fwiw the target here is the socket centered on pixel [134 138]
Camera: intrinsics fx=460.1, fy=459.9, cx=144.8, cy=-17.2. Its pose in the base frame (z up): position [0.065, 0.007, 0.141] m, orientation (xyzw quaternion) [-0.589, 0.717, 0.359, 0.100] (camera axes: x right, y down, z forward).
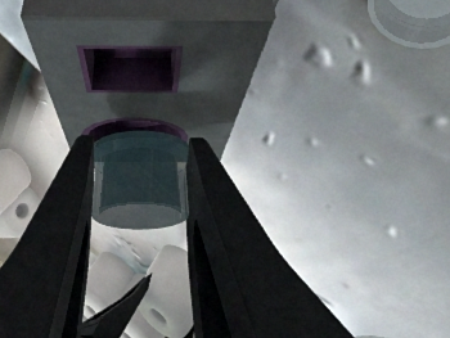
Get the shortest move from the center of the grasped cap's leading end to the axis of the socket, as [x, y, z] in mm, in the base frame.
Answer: [-11.9, 9.6, -3.9]
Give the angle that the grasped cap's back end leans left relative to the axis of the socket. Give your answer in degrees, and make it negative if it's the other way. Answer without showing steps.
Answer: -1
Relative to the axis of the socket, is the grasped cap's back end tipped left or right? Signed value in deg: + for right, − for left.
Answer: 1
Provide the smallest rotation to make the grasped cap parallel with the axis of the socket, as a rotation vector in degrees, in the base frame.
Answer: [-1, -2, -2]
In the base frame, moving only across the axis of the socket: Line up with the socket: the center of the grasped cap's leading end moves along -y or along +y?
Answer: +y
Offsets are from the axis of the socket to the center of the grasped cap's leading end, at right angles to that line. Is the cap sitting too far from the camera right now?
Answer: No
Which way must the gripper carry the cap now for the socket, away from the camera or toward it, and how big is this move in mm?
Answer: Away from the camera, 15.7 mm.
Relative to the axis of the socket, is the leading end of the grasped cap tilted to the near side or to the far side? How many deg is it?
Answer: Far side, 3°
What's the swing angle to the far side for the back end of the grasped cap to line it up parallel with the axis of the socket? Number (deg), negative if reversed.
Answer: 3
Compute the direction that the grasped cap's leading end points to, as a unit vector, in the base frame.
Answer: [0.50, 0.39, -0.77]
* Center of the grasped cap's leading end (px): [140, 152]
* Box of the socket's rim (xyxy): [87, 120, 181, 154]
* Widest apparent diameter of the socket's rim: 94 px
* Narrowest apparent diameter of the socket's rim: 34 px
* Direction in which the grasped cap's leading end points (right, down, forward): [-0.01, -0.75, 0.67]
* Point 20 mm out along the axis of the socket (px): [132, 225]
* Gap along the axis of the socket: 0.87 cm
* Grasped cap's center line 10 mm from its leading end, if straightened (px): [139, 201]
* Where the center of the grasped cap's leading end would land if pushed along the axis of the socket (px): [140, 113]
